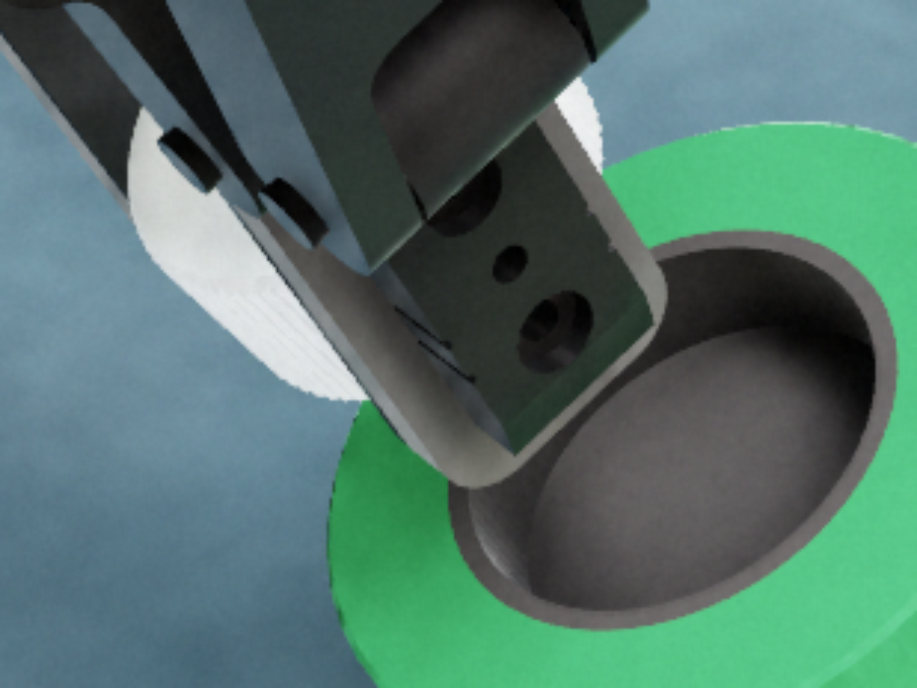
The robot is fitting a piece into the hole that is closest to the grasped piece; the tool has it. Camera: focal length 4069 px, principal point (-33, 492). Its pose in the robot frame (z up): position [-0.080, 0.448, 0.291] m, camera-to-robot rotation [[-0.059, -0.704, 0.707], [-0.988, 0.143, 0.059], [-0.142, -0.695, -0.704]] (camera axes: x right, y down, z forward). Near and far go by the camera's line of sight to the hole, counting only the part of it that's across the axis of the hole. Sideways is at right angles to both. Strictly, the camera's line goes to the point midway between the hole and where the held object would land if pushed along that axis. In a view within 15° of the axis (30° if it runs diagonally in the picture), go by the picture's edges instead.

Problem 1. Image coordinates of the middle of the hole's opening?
(666, 425)
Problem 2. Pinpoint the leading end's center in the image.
(419, 218)
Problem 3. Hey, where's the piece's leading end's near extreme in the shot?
(510, 338)
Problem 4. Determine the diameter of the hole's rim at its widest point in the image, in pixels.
447
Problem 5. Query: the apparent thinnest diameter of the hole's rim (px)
314
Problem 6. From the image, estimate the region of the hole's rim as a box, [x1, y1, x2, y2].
[468, 247, 875, 610]
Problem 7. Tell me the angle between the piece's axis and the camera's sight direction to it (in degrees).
47
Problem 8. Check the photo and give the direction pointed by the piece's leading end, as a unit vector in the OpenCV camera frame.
[0.60, 0.46, 0.65]
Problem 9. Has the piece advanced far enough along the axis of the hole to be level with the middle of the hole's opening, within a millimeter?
No
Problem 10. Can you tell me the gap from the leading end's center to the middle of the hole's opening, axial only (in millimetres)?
21.9
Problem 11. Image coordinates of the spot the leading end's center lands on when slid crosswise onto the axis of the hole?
(543, 260)
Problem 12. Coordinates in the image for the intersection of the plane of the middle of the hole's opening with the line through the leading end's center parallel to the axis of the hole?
(543, 380)
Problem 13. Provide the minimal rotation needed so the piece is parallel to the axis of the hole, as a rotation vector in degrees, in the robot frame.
[5, 4, -2]
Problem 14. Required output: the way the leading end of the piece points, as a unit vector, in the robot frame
[0.10, -0.49, -0.87]
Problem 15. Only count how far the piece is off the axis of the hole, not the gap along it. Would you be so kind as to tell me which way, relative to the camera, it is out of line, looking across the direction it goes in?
Away from the camera
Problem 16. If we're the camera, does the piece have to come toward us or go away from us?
toward us
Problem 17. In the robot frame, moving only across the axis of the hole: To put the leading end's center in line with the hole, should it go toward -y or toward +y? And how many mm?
8.2 mm -y
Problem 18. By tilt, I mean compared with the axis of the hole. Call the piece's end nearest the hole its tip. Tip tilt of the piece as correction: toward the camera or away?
As correction, the tip should be tilted 3° toward the camera.
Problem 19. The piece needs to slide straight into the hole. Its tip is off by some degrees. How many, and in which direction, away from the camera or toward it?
3 degrees, away from the camera.
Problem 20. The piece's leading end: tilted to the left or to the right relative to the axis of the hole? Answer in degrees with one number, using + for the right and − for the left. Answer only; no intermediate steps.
6
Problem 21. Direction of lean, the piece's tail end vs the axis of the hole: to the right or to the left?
Left
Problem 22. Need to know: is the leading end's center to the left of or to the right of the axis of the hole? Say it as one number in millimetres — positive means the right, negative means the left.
-5.6
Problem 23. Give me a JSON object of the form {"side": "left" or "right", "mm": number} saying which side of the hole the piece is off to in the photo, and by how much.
{"side": "left", "mm": 5.6}
